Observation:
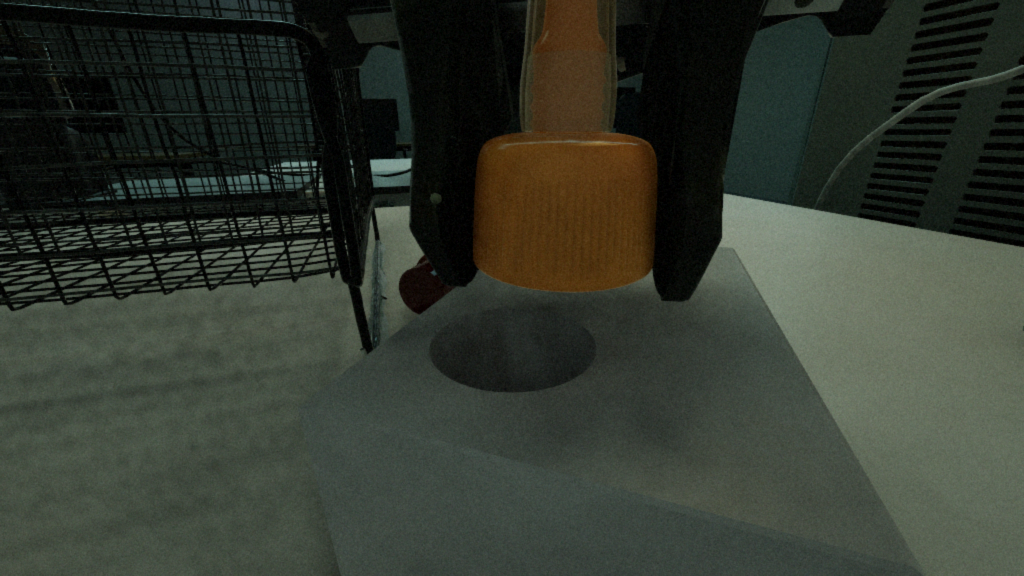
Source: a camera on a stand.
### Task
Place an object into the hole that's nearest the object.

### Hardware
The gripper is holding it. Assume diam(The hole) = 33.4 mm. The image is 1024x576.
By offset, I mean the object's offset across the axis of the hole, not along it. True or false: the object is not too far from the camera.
False

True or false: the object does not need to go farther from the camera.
True

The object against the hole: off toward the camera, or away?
away

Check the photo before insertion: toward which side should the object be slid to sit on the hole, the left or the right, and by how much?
The left, 9 mm
